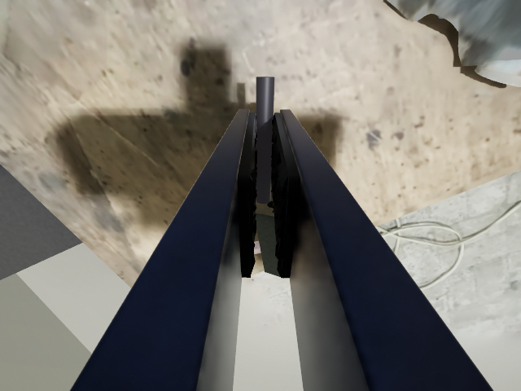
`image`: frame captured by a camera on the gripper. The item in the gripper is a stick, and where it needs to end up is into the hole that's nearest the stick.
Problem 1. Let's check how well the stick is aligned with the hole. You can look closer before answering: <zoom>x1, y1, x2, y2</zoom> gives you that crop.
<zoom>200, 140, 340, 280</zoom>
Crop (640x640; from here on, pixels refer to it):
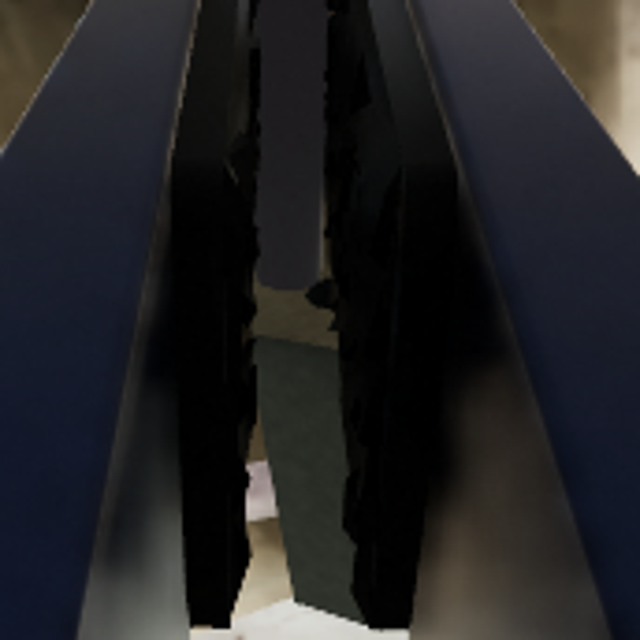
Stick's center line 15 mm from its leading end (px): [290, 116]
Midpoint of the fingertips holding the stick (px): [291, 31]
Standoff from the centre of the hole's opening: 0.66 cm
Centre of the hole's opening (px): [338, 292]
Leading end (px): [287, 274]
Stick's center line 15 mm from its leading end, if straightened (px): [262, 117]

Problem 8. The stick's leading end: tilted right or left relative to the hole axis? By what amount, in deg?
9 degrees left

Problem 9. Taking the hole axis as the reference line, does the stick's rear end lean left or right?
Right

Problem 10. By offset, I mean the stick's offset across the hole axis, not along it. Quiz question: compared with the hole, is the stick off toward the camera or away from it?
Toward it

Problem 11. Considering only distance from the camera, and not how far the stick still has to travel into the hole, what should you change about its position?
Move it farther from the camera

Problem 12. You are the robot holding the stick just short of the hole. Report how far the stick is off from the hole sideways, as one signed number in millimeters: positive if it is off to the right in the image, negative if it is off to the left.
-4.4 mm

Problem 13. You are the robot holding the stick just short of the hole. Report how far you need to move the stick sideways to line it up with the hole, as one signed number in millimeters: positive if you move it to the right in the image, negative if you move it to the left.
+4.4 mm
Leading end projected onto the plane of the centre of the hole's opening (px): [298, 337]
